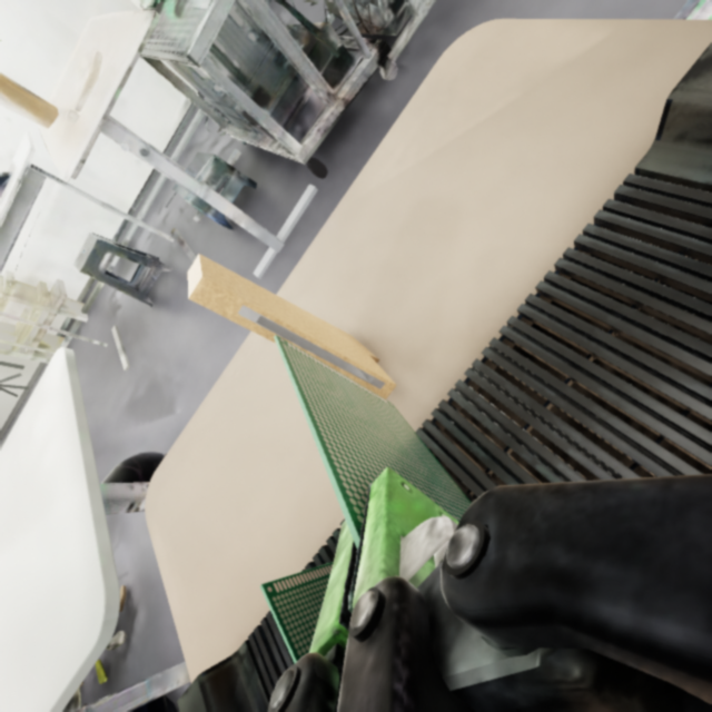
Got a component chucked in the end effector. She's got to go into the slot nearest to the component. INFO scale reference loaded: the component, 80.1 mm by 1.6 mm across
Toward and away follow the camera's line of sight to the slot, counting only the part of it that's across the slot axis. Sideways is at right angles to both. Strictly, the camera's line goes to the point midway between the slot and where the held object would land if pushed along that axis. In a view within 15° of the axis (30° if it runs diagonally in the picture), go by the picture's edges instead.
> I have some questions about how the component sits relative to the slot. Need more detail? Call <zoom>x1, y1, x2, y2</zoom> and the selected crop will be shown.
<zoom>170, 250, 470, 550</zoom>
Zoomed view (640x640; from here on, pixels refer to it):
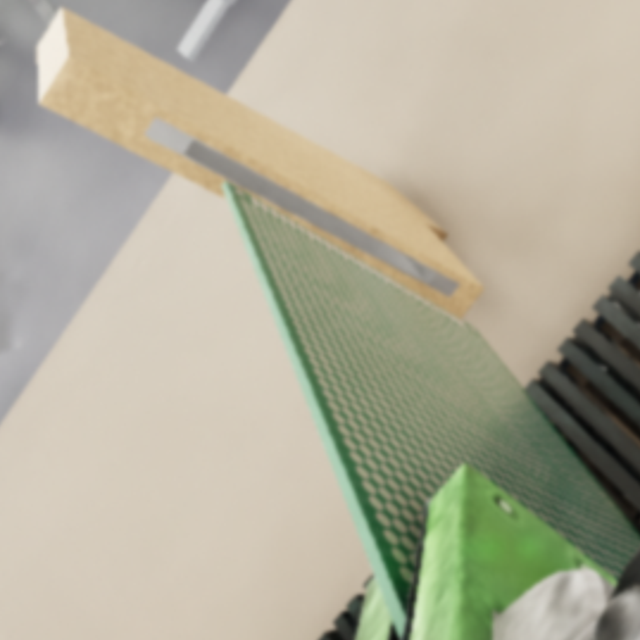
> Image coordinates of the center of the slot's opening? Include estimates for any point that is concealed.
(324, 220)
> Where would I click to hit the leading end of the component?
(362, 264)
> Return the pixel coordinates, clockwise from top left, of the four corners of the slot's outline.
(193, 139), (436, 272), (428, 283), (183, 154)
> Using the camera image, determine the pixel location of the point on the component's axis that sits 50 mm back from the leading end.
(443, 388)
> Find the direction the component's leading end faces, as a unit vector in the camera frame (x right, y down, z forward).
[-0.34, -0.42, 0.84]
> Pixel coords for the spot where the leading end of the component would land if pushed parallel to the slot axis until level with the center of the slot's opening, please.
(332, 221)
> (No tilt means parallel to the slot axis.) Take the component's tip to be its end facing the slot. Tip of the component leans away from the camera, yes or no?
Yes
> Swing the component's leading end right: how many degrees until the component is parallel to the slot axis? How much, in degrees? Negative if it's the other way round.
-1
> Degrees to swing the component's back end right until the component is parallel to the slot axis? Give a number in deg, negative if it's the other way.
+1
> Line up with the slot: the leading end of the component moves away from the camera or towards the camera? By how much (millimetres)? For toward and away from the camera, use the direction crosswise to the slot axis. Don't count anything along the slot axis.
Towards, 1.6 mm
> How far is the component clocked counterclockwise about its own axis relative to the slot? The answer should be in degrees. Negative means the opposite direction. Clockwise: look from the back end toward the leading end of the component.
-2
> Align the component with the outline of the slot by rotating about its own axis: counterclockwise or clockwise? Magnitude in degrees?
Counterclockwise, 2 degrees
